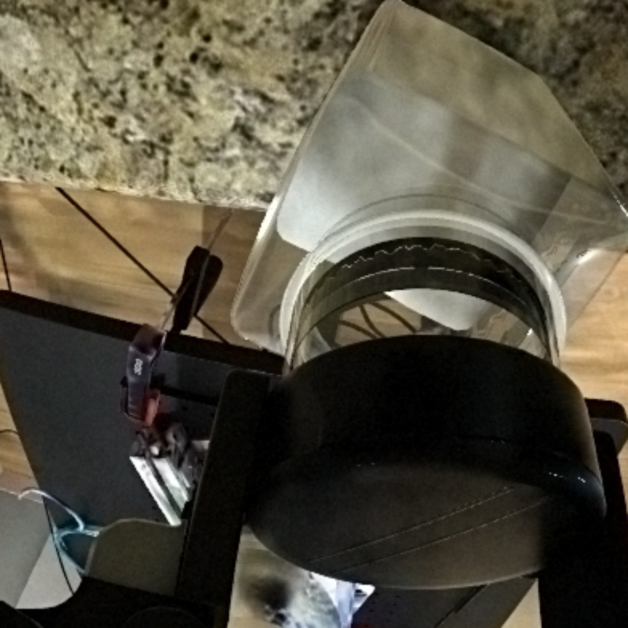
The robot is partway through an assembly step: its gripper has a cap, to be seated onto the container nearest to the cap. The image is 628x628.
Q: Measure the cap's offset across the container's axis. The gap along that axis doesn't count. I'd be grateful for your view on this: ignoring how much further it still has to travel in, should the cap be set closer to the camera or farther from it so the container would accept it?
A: closer

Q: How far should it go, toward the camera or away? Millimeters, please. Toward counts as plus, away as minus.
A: +3.9 mm

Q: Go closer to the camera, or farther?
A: Closer.

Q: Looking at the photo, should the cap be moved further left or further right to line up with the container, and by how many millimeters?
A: Further left, 0.6 mm

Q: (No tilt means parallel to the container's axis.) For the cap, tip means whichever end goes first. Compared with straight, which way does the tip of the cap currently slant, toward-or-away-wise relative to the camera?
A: Toward the camera

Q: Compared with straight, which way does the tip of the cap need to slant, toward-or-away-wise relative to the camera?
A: Away from the camera
